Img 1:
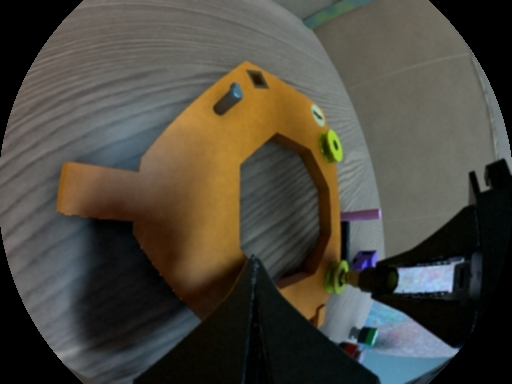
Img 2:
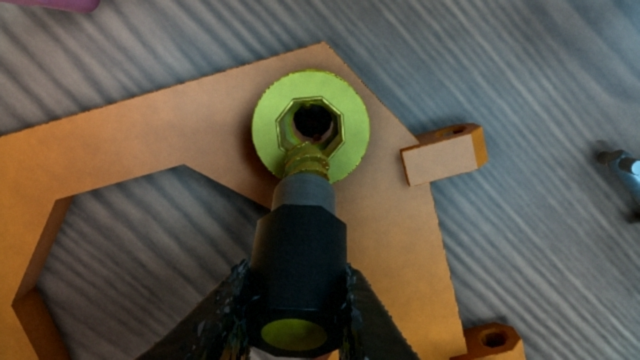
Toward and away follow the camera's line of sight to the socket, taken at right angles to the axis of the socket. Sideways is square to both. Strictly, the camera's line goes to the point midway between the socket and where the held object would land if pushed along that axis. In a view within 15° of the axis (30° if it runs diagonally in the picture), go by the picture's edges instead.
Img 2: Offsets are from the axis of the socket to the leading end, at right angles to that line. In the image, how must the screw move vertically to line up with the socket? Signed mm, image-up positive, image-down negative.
+6.1 mm

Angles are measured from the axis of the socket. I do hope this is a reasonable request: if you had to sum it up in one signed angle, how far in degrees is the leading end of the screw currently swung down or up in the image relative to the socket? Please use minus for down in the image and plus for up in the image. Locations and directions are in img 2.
+29°

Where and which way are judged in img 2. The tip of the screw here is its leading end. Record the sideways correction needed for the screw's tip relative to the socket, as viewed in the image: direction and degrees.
Left, 2°
